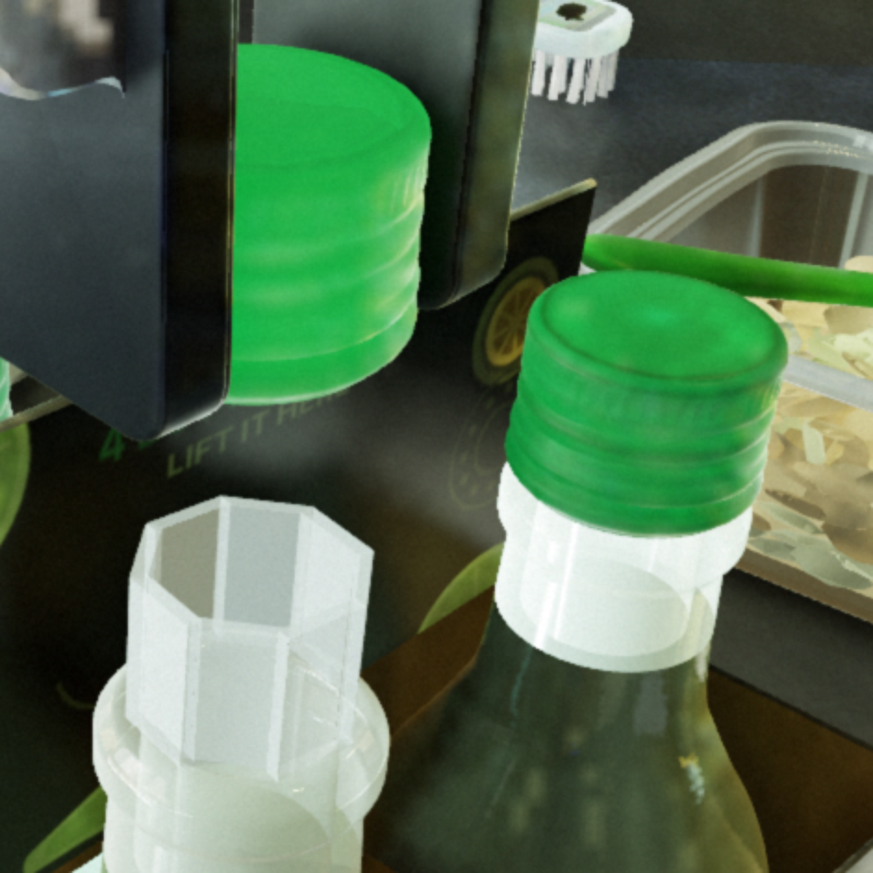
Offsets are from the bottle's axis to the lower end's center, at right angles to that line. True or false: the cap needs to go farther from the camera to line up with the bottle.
False

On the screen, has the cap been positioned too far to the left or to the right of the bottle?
It has been positioned too far to the left.

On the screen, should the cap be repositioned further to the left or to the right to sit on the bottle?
It should be repositioned further to the right.
